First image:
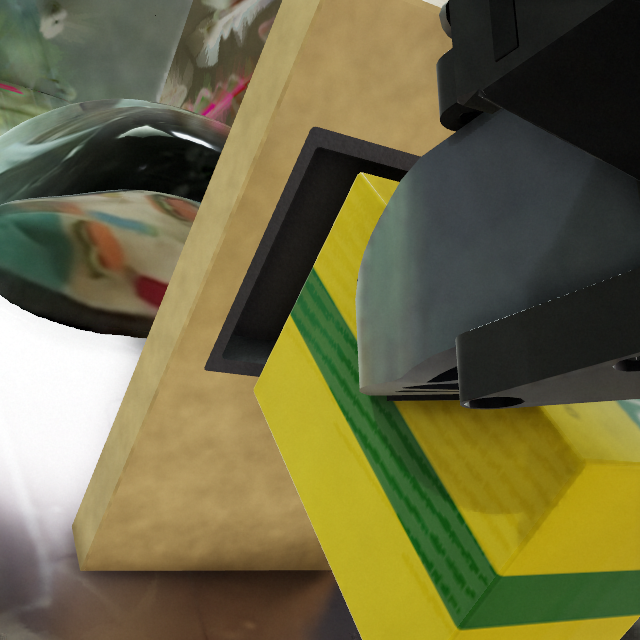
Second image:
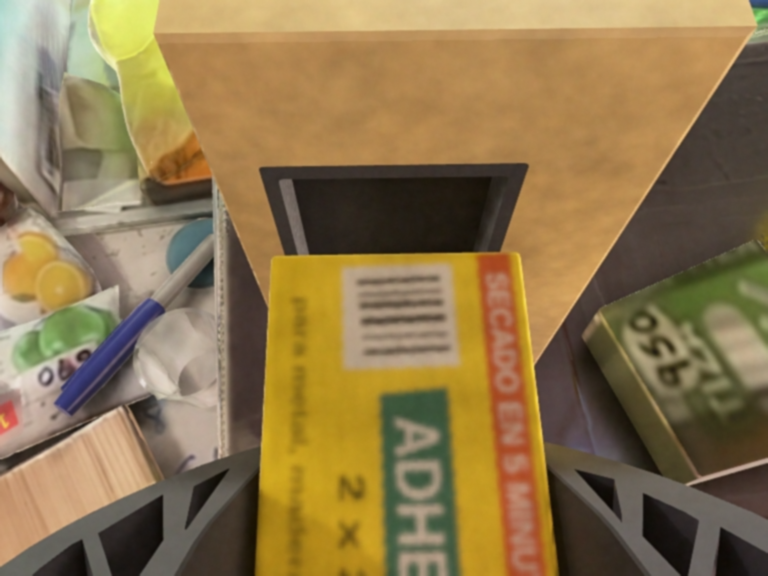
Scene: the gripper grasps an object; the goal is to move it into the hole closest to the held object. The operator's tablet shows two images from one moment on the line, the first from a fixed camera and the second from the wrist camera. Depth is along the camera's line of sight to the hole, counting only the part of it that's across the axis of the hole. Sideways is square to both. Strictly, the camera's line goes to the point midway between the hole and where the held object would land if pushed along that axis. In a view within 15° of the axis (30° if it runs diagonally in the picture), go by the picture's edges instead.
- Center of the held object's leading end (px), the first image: [382, 300]
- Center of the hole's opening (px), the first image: [346, 274]
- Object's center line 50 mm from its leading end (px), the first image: [497, 468]
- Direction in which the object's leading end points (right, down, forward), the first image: [-0.36, -0.61, 0.71]
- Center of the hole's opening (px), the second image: [392, 250]
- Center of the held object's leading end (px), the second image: [393, 312]
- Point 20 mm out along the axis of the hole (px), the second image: [394, 335]
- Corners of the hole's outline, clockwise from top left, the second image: [278, 179], [509, 176], [472, 301], [310, 303]
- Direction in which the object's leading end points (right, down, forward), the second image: [-0.04, -0.91, 0.41]
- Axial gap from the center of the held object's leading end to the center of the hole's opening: 16.6 mm
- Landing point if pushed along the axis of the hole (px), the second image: [392, 240]
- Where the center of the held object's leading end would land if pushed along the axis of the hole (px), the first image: [354, 258]
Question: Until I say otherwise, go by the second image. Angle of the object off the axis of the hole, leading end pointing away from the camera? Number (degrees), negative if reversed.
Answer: -1
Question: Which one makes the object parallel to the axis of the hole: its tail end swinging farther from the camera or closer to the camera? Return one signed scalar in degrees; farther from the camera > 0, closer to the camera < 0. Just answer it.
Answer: -1
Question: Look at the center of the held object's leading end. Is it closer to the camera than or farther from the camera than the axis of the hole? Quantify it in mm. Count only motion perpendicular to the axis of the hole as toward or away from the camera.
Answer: Closer, 4.5 mm
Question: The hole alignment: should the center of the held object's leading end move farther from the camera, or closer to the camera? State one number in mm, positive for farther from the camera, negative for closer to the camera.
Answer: +4.5
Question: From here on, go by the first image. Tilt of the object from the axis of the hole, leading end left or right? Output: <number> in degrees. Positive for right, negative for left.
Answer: 0
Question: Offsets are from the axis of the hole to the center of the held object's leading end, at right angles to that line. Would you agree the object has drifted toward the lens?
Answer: Yes
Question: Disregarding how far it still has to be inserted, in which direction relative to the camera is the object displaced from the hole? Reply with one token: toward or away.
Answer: toward
